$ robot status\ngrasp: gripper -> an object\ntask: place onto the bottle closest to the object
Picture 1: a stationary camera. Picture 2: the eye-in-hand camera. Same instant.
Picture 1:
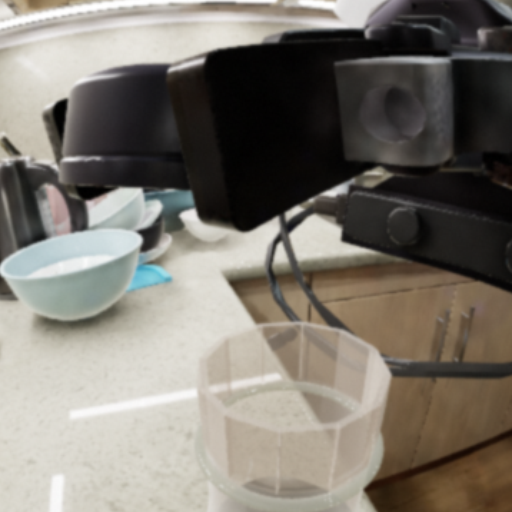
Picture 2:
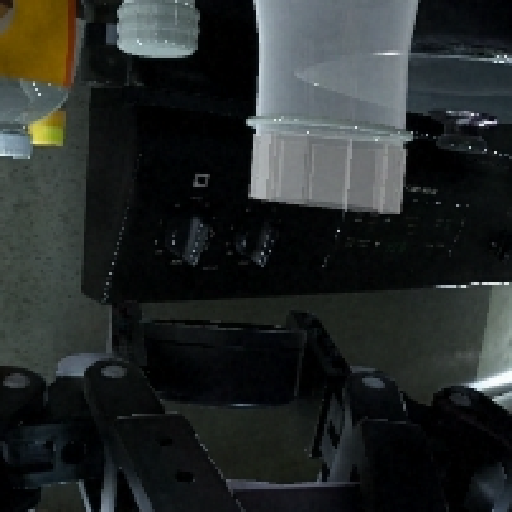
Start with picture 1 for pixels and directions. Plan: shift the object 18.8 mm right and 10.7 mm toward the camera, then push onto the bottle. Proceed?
Not yet. Tilt the object's tail end 8.7° left and 7.2° toward the camera, pivoting on its leading end. Then make that move, and push it straight on.
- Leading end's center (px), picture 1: (178, 185)
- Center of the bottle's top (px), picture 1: (293, 366)
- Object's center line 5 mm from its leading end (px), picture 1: (180, 157)
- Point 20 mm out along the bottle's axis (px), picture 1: (295, 260)
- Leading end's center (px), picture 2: (221, 324)
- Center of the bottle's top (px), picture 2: (325, 204)
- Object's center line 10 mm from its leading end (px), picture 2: (218, 365)
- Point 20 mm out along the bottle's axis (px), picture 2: (315, 289)
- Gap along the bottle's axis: 31.3 mm
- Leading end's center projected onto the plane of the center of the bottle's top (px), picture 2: (233, 194)
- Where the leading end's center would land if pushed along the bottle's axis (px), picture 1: (194, 341)
